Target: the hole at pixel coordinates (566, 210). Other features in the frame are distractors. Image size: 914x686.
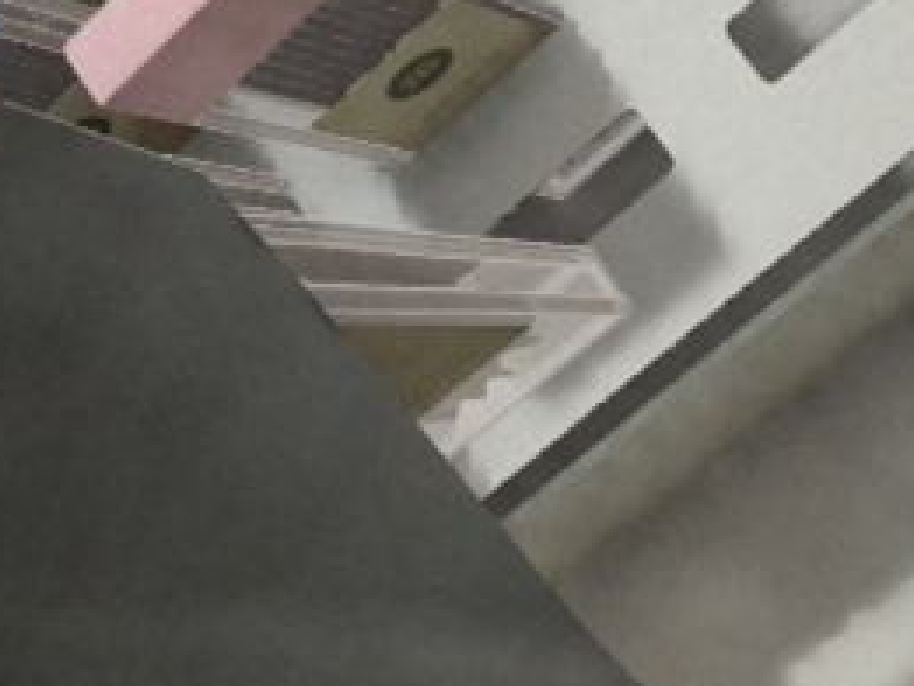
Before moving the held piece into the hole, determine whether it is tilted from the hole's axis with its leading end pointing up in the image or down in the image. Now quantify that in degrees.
1 degree up

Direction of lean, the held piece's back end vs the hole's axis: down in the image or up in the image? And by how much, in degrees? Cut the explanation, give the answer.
1 degree down

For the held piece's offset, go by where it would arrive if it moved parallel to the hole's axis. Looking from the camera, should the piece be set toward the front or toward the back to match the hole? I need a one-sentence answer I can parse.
It should be set toward the back.

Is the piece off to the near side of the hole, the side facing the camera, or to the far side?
near

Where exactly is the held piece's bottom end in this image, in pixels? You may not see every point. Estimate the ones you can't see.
(513, 360)

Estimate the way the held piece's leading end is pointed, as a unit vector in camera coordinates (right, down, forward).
[0.45, 0.05, 0.89]

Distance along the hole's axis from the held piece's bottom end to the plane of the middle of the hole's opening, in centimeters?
1.76 cm

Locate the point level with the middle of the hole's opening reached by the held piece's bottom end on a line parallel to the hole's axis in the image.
(611, 363)

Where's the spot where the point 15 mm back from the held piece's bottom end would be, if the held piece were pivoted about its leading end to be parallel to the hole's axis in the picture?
(412, 356)
